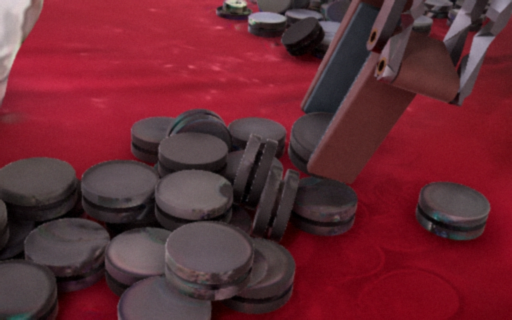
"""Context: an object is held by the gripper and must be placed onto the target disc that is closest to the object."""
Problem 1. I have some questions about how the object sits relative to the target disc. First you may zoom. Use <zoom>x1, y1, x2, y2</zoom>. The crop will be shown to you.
<zoom>260, 120, 390, 250</zoom>
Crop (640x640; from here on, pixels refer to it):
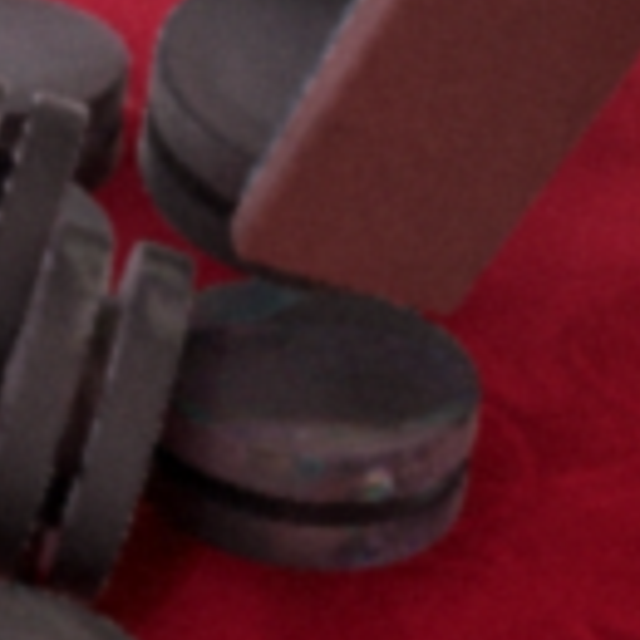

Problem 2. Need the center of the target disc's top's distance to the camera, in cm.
31.2 cm

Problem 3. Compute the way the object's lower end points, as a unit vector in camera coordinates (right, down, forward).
[-0.09, 0.75, 0.65]

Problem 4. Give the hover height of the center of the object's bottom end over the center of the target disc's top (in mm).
21 mm

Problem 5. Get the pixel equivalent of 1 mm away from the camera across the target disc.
5.3

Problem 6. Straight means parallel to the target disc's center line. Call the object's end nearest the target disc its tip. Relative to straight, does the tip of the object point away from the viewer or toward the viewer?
away

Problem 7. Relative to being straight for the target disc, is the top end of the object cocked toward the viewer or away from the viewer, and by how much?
Toward the viewer, 12°

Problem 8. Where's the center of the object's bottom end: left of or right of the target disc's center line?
Left

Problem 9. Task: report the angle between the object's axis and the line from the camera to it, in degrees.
51°

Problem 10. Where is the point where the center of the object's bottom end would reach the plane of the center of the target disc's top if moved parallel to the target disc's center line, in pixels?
[287, 365]

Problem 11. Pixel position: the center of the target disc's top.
[310, 362]

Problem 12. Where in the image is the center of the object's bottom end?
[314, 176]
